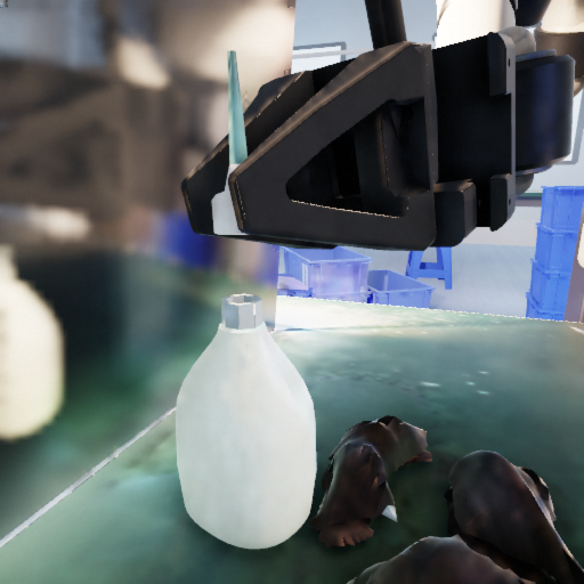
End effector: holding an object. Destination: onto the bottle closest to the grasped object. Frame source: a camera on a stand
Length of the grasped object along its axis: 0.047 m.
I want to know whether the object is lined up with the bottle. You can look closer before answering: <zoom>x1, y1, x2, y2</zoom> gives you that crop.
<zoom>140, 0, 490, 350</zoom>
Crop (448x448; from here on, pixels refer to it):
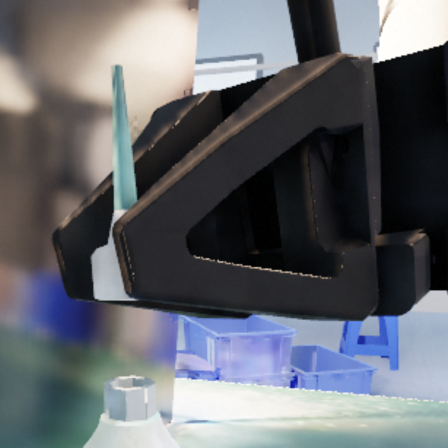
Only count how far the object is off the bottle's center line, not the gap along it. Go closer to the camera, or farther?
Farther.
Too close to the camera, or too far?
Too close.
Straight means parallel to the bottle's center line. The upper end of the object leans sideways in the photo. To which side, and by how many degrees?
Left, 2°
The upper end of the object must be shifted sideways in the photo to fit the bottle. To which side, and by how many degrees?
Right, 2°
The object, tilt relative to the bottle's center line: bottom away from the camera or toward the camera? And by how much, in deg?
Toward, 3°
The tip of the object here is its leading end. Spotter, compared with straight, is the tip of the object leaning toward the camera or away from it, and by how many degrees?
Toward the camera, 3°
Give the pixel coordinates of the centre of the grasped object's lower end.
(132, 297)
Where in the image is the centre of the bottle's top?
(129, 382)
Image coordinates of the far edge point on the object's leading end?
(131, 295)
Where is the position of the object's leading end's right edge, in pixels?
(169, 295)
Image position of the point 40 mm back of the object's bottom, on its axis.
(119, 101)
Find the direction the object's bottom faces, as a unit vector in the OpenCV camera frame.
[0.04, 0.98, 0.21]
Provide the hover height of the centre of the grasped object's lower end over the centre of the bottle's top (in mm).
20.7 mm
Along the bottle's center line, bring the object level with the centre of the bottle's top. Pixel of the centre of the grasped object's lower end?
(134, 388)
